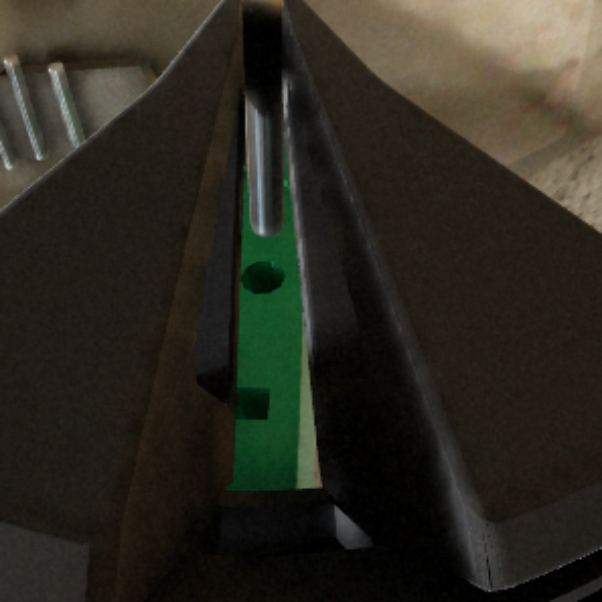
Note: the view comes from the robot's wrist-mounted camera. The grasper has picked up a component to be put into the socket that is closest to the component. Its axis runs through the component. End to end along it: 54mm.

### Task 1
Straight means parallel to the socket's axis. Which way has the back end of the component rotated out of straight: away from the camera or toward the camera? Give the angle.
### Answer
Toward the camera, 2°

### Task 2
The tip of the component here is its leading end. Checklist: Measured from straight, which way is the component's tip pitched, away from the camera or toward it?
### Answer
The tip is pitched 2° away from the camera.

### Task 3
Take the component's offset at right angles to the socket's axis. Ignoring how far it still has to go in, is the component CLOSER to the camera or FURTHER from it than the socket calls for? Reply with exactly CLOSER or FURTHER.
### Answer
CLOSER

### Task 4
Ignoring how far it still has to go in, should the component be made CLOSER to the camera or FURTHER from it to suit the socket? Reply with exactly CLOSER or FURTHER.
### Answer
FURTHER

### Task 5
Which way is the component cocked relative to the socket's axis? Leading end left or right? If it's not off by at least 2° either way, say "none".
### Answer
left

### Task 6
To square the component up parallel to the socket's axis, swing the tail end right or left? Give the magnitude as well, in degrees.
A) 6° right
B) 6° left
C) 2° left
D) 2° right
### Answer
B

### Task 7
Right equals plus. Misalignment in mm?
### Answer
3 mm

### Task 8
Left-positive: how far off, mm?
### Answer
-3 mm

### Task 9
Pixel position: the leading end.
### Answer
(267, 229)

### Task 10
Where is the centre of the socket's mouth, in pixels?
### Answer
(262, 276)

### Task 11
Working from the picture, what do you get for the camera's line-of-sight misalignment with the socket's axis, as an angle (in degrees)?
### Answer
41°

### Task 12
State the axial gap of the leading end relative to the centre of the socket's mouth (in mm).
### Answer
21 mm

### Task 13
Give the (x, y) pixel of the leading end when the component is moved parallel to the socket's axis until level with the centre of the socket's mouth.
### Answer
(278, 285)
